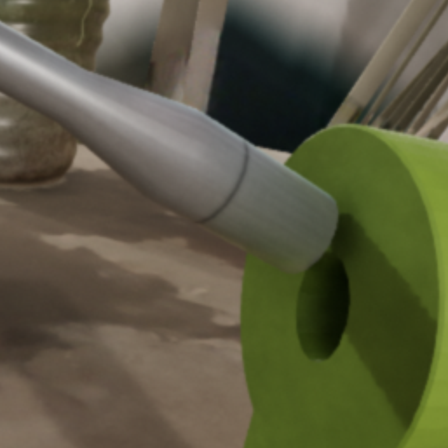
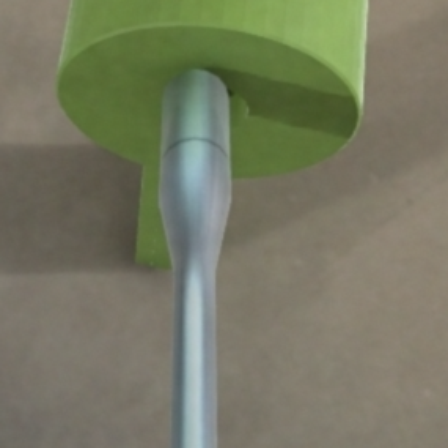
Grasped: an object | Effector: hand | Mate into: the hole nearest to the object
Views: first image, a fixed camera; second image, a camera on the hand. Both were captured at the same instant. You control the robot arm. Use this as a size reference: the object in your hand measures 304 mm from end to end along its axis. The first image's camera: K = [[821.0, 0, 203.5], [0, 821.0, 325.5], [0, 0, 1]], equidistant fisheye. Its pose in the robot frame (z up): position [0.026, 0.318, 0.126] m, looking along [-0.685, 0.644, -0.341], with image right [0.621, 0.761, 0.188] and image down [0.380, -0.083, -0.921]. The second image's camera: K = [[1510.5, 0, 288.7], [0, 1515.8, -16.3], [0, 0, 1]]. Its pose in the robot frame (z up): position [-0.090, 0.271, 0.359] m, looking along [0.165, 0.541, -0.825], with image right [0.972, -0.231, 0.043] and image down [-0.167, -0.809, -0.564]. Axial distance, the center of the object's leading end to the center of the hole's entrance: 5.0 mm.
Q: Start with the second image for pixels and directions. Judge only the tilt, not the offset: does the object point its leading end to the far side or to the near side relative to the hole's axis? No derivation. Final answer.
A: far side

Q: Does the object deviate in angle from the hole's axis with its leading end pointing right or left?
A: left

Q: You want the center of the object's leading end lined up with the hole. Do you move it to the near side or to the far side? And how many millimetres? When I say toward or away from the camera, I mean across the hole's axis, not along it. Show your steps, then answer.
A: The second image: leading end at [195, 98], hole at [208, 108]
The first image: leading end at [307, 233], hole at [321, 307]
Let g be the gap along the axis, d the offset away from the second image's camera, and s the offset to the right in the second image
s ≈ -2.8 mm
In the second image it looks -1.6 mm out along the axis: 0.87 g + 0.49 d = -1.6
In the first image it looks -12.2 mm across the axis (down is positive): 0.92 d + 0.4 s = -12.2
Solving: g = 4.9 mm, d = -12.0 mm
Answer: 12.0 mm to the far side

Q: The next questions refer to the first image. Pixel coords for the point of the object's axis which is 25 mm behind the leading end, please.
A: [193, 171]

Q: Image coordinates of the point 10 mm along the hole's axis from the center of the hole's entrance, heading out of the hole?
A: [270, 304]

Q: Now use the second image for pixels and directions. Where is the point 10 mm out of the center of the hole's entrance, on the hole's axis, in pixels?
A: [203, 151]

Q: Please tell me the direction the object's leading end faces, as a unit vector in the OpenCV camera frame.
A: [-0.04, -0.58, 0.81]

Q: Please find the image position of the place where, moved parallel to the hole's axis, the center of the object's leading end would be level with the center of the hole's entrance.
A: [198, 77]

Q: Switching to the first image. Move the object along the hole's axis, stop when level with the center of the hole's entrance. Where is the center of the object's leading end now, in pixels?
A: [332, 236]

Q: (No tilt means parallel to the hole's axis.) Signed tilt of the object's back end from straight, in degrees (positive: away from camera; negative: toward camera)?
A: -12°

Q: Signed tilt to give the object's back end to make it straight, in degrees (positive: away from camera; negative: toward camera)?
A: +12°

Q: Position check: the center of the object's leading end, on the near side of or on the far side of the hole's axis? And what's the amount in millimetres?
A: 1.7 mm to the near side

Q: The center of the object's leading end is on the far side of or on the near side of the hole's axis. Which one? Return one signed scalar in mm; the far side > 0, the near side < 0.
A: -1.7
